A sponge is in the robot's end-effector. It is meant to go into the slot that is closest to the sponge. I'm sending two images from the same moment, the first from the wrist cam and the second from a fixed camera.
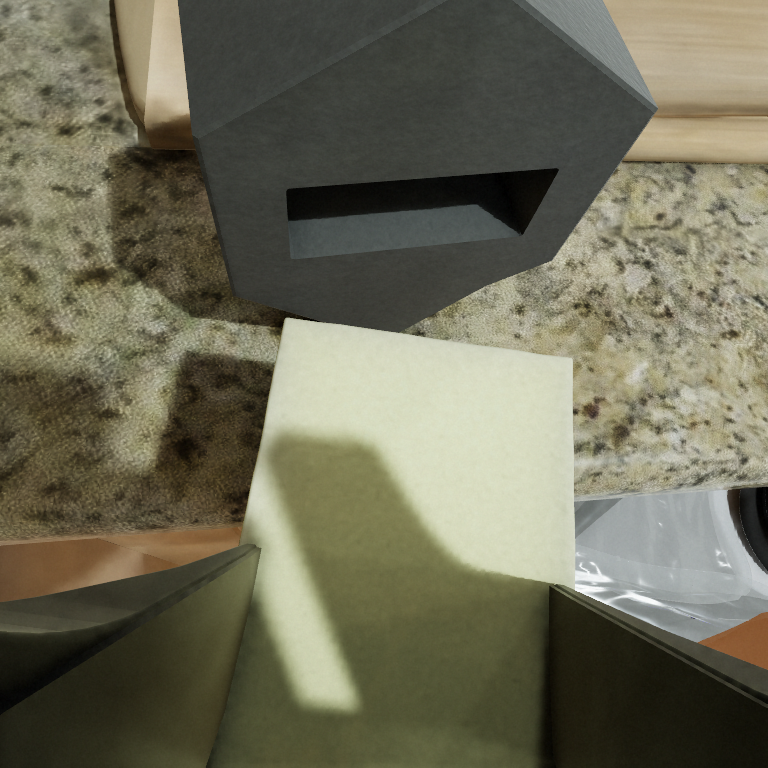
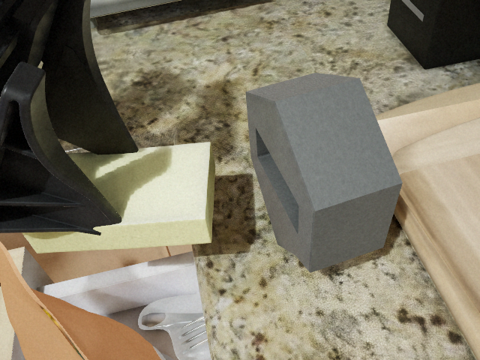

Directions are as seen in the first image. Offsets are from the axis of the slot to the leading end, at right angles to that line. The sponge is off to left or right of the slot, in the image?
Left

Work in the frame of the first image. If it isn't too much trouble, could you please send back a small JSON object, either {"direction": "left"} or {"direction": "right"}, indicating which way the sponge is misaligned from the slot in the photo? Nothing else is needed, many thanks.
{"direction": "left"}

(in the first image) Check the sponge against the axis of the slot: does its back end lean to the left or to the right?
left

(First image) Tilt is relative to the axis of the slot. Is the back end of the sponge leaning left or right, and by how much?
Left, 18°

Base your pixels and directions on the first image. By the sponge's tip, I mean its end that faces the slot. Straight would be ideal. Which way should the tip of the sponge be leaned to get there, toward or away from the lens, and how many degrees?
Toward the lens, 4°

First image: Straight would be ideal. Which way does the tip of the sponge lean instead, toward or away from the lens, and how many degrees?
Away from the lens, 4°

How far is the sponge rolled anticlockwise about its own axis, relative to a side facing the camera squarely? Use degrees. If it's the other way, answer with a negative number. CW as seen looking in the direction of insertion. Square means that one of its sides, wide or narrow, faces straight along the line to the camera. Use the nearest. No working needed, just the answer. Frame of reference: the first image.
-6

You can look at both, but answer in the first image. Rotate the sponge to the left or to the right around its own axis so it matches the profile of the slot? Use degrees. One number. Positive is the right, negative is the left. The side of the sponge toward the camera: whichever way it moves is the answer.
+3

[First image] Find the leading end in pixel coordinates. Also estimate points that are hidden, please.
[423, 356]

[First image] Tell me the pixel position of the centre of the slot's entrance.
[419, 215]

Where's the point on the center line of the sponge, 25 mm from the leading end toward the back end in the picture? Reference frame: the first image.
[412, 454]

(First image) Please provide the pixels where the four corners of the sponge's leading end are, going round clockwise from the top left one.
[284, 314], [574, 356], [538, 391], [292, 356]

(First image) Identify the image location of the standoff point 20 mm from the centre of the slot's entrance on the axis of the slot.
[437, 277]

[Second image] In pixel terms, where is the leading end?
[211, 189]

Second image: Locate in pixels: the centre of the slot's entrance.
[275, 178]

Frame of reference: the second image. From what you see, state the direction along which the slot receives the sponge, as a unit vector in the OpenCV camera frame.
[0.94, -0.29, 0.16]

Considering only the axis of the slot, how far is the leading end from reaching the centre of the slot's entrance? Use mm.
41.4 mm

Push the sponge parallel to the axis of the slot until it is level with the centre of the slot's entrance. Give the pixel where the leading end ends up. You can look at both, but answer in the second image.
[271, 171]

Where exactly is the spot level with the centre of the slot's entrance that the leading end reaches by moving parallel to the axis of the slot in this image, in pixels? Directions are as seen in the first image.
[388, 222]
